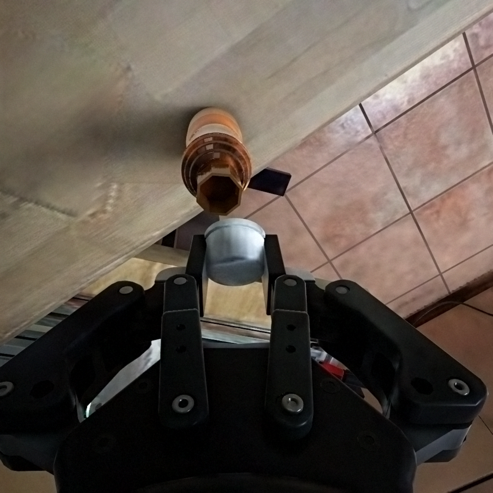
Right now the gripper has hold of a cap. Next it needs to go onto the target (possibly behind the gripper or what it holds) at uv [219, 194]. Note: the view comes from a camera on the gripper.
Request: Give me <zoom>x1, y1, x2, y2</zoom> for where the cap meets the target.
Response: <zoom>170, 110, 350, 290</zoom>
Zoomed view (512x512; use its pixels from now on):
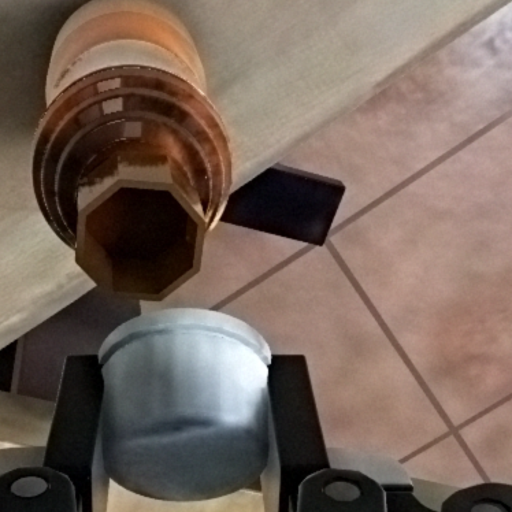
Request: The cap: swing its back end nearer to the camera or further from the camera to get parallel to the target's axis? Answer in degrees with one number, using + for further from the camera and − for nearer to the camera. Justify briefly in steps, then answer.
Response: If it were straight, the cap would be seen about 28° from end-on
It's seen about 53° from end-on
Its back end leans 53 - 28 = 25° further from the camera, so its leading end points nearer to the camera
Answer: -25
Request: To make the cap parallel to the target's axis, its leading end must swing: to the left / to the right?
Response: left
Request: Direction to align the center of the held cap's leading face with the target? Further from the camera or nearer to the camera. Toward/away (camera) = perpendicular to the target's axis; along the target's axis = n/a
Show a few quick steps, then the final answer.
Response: Leading end at (184, 362), target at (140, 241)
Gap along the axis ≈ 18.7 mm
Pushed straight on, it lands at (176, 315)
Its miss has a component of 77.8 px further from the camera
Scale that way ≈ 5.06 px/mm
Offset = 77.8 / 5.06 = 15.4 mm
Answer: nearer
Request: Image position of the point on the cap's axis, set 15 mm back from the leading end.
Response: (185, 436)
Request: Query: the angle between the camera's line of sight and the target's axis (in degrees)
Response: 22
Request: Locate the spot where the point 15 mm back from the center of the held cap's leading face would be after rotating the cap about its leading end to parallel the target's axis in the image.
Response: (192, 406)
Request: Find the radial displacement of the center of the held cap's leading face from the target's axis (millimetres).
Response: 16.0
